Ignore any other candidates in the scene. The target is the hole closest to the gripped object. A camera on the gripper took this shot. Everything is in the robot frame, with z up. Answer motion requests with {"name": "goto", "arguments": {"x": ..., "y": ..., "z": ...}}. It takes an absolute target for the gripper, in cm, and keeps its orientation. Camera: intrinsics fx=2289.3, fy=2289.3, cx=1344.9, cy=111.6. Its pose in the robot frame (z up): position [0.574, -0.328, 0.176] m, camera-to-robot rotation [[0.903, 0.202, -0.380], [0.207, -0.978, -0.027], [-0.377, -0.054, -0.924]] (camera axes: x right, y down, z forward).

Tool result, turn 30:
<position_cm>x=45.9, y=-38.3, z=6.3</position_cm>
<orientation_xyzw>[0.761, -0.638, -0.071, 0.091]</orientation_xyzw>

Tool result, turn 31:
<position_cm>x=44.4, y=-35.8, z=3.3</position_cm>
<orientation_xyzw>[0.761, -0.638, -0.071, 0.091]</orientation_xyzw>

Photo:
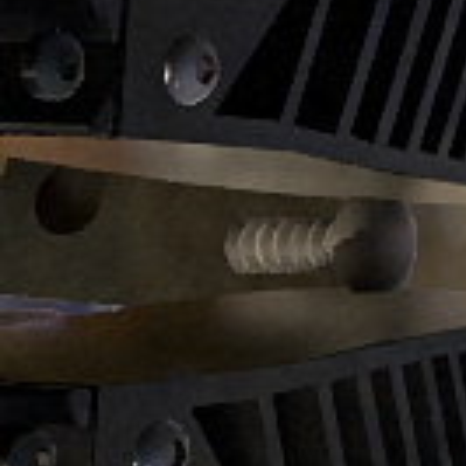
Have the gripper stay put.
{"name": "goto", "arguments": {"x": 44.4, "y": -35.8, "z": 3.3}}
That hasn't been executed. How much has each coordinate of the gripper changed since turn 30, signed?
x=-1.5, y=2.5, z=-3.0
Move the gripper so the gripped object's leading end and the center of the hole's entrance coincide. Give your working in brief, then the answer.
Now at x=44.4, y=-35.8, z=3.3
Move by x=-1.9, y=0.0, z=-0.1
x: 44.4 - 1.9 = 42.5
y: -35.8 + 0.0 = -35.8
z: 3.3 - 0.1 = 3.2
So: {"name": "goto", "arguments": {"x": 42.5, "y": -35.8, "z": 3.2}}
